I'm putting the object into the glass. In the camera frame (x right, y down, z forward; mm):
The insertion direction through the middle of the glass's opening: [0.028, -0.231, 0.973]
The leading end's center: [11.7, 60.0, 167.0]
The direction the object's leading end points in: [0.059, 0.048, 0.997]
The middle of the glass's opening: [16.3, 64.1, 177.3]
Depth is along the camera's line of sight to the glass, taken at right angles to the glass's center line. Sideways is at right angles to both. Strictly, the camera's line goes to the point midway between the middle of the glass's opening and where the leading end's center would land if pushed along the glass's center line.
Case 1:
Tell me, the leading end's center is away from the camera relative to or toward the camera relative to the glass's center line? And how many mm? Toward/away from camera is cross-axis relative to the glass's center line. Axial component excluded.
Toward, 6.8 mm

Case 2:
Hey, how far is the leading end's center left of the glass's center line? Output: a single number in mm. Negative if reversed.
3.7

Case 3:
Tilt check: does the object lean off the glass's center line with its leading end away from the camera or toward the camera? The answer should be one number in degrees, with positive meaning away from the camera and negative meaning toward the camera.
16
